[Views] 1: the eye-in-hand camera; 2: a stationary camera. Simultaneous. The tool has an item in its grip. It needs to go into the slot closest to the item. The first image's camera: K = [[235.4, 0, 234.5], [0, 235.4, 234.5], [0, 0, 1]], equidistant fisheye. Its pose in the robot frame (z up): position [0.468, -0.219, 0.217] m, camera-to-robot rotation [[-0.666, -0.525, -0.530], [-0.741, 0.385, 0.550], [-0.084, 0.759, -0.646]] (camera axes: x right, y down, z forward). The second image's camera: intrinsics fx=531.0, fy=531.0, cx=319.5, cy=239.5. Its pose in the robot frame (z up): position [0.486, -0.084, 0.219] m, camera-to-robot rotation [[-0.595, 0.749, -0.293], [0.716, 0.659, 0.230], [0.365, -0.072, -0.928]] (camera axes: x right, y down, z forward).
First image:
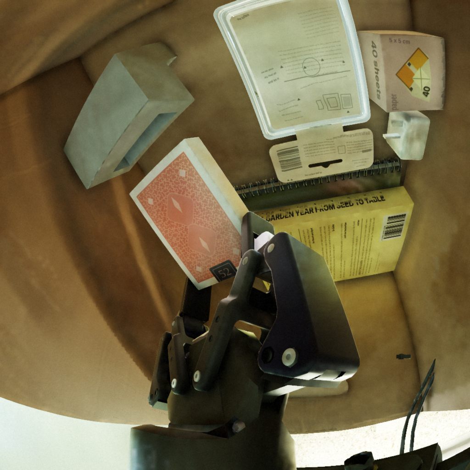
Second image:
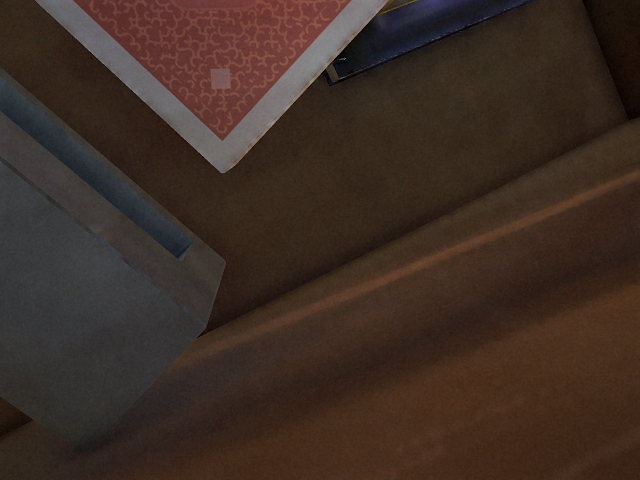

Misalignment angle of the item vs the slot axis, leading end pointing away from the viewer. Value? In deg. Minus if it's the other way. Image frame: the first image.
+1
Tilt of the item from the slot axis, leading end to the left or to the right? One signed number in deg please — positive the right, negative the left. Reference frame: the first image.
+1
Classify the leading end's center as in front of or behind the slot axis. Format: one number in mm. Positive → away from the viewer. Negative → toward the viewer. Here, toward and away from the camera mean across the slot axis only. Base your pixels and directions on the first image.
-7
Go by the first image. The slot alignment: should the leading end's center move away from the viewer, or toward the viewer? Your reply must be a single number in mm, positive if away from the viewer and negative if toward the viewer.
+7
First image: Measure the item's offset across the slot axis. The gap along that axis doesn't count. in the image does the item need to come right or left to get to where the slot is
left
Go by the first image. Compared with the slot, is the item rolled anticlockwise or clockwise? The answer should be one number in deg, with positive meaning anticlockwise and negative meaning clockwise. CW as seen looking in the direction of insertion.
-3
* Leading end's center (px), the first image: [160, 166]
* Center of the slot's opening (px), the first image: [141, 143]
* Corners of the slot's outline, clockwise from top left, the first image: [159, 113], [177, 112], [129, 165], [112, 172]
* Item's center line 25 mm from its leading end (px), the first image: [179, 194]
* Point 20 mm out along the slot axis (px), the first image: [156, 164]
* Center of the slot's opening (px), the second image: [86, 165]
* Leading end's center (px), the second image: [126, 76]
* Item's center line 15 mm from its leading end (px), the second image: [167, 29]
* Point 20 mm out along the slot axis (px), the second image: [136, 107]
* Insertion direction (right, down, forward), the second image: [-0.69, 0.71, 0.12]
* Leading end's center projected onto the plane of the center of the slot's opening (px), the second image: [62, 151]
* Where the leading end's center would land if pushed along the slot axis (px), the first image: [141, 139]
